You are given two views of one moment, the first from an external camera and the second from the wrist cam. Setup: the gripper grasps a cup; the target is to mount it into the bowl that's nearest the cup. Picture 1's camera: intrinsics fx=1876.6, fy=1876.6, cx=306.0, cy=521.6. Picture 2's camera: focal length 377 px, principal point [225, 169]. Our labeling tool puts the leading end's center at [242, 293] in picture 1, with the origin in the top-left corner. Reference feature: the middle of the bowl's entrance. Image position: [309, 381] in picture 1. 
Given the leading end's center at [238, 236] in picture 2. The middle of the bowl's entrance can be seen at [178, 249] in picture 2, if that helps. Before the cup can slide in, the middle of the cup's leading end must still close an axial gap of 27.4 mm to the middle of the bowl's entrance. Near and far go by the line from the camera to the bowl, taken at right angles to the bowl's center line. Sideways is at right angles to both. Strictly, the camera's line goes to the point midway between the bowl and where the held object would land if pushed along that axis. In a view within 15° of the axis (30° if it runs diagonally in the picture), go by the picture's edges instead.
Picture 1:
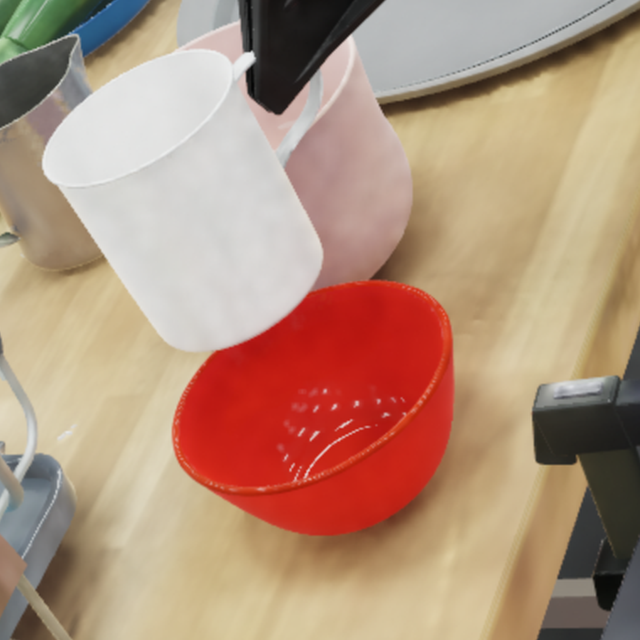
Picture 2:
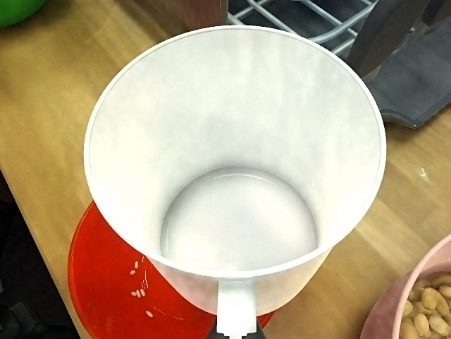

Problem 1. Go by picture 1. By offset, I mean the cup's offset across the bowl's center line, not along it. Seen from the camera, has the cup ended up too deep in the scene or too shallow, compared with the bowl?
Too deep
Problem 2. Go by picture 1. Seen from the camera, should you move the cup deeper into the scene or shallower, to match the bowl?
Shallower
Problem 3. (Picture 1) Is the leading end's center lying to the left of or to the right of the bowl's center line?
Left
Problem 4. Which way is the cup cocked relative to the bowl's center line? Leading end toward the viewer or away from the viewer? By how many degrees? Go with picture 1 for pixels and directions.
Toward, 0.9 degrees
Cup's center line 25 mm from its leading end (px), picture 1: [211, 240]
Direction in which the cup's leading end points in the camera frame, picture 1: [0.43, 0.67, 0.60]
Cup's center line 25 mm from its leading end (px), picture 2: [236, 213]
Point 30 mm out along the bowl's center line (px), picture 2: [165, 228]
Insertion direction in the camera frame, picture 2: [0.07, 0.49, 0.87]
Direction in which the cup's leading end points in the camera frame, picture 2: [0.05, 0.49, 0.87]
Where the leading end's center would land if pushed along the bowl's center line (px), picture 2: [240, 254]
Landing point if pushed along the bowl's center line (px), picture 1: [274, 347]
